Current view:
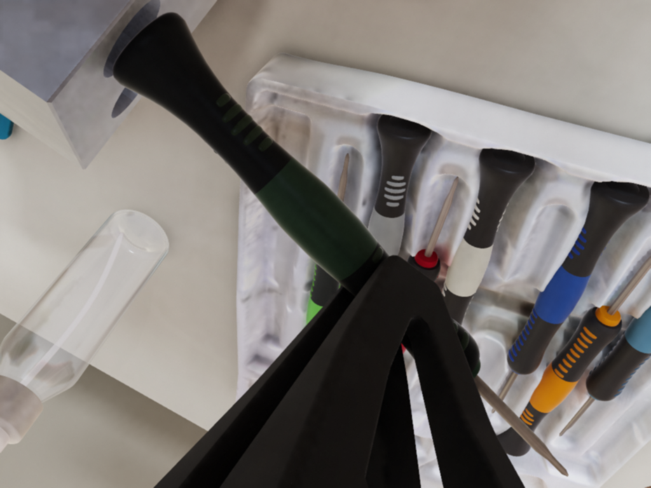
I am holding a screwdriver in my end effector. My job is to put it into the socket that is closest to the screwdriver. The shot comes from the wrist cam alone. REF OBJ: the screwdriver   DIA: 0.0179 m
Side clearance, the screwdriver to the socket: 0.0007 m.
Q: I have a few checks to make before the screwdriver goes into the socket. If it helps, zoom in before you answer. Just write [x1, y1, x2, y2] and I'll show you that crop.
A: [70, 0, 470, 400]
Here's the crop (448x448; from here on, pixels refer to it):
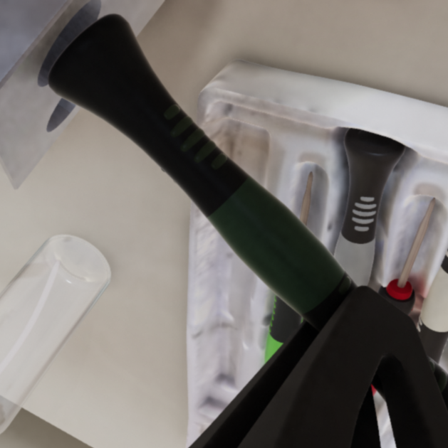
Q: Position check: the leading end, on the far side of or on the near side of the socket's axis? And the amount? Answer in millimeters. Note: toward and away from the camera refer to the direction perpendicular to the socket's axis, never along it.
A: 6 mm to the near side
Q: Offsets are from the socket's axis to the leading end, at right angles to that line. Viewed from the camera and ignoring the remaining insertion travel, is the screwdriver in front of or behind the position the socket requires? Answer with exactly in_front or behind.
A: in_front
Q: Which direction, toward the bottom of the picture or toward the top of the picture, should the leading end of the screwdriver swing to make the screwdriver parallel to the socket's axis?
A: Down
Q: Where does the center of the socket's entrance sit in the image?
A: (69, 43)
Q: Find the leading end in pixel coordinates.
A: (78, 43)
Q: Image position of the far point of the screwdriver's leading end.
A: (86, 50)
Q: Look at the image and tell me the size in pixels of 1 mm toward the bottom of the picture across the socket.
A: 5.5
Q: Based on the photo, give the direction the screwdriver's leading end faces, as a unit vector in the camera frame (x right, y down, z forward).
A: [-0.69, -0.70, -0.20]
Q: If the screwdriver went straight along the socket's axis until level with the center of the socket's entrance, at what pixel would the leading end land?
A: (66, 35)
